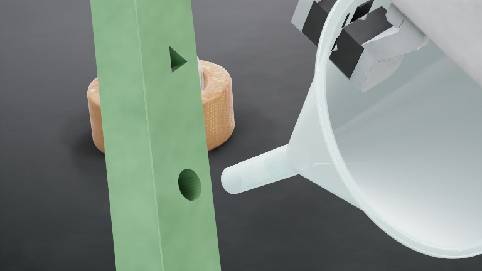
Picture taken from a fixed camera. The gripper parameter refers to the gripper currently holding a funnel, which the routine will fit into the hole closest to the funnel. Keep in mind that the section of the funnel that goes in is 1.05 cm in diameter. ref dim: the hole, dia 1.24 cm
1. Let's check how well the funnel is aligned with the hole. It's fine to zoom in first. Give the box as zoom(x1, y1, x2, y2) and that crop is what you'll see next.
zoom(150, 101, 320, 271)
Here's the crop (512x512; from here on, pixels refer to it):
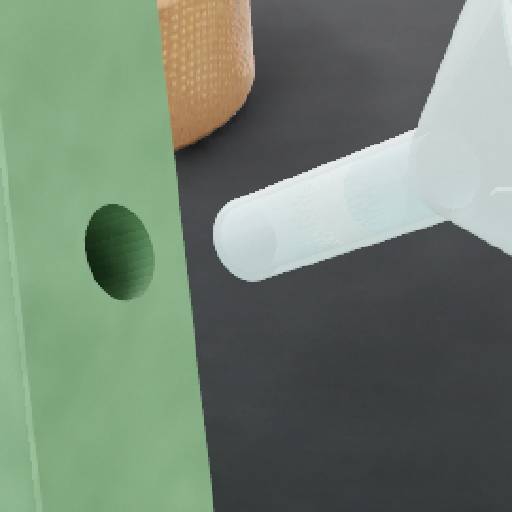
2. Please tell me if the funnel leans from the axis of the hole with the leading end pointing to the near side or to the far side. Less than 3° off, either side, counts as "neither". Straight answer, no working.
far side
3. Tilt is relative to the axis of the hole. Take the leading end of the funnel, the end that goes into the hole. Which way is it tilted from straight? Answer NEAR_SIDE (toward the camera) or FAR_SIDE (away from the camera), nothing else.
FAR_SIDE
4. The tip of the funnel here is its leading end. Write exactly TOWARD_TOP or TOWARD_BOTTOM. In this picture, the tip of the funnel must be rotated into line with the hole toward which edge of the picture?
TOWARD_TOP
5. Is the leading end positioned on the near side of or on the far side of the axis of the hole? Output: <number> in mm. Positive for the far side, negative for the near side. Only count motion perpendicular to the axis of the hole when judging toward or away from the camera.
-1.4
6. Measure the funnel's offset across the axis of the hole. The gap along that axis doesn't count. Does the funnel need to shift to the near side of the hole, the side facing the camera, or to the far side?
far
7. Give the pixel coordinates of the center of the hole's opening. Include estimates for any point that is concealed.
(119, 252)
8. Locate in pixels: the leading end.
(248, 239)
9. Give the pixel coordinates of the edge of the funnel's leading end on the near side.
(215, 249)
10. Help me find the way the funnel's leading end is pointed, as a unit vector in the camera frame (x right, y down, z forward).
[-0.57, 0.23, 0.79]
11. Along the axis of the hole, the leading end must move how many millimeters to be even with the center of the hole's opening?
22.2 mm
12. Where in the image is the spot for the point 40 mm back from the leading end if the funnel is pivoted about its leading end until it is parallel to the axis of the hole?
(504, 170)
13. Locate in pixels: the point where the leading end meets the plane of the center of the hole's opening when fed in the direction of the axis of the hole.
(118, 274)
